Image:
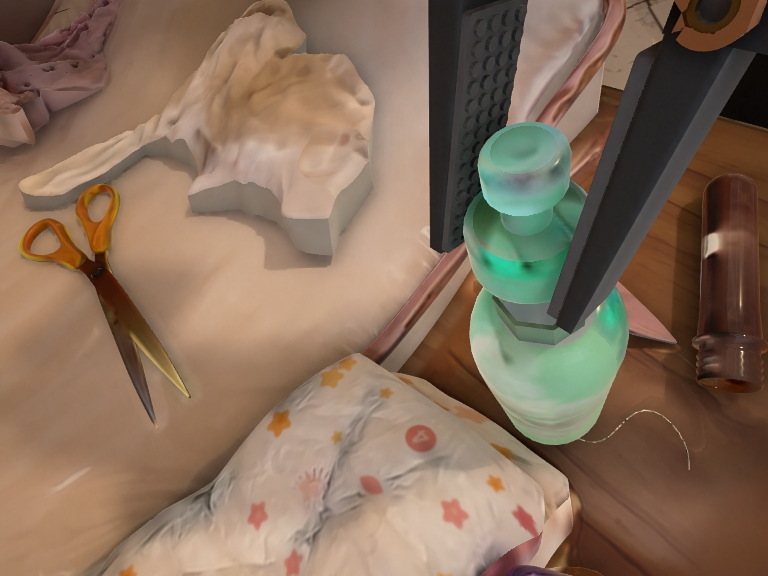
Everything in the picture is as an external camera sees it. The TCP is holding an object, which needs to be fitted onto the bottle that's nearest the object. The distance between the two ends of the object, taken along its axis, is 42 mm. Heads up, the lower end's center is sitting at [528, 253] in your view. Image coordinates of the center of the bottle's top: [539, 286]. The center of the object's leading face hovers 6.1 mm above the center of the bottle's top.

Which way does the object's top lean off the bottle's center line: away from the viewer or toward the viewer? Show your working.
Lower end at [528, 253]
30 mm back along its center line: [524, 186]
If it were straight, that would be at [520, 193]
The difference has a component of 6.3 px away from the viewer
At about 3.49 px/mm, that's 6.3 / 3.49 = 1.8 mm
Its top leans asin(1.8 / 30) = 3° that way, so its lower end points toward the viewer
Answer: Away

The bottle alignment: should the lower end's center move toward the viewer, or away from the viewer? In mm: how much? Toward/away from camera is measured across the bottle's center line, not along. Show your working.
Lower end at [528, 253], bottle at [539, 286]
Gap along the axis ≈ 6.1 mm
Pushed straight on, it lands at [529, 262]
Its miss has a component of 24.8 px away from the viewer
Scale that way ≈ 3.02 px/mm
Offset = 24.8 / 3.02 = 8.2 mm
Answer: 8.2 mm toward

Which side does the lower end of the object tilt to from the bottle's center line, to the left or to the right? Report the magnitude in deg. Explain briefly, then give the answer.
Lower end at [528, 253]
30 mm back along its center line: [524, 186]
If it were straight, that would be at [520, 193]
The difference has a component of 5.2 px to the right
At about 4.48 px/mm, that's 5.2 / 4.48 = 1.2 mm
Its top leans asin(1.2 / 30) = 2° that way, so its lower end points to the left
Answer: 2° left

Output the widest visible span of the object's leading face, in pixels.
121

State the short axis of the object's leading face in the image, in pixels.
97

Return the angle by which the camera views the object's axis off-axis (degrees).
32

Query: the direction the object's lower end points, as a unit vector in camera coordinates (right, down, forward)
[0.30, 0.46, 0.83]

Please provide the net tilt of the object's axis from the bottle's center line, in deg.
4
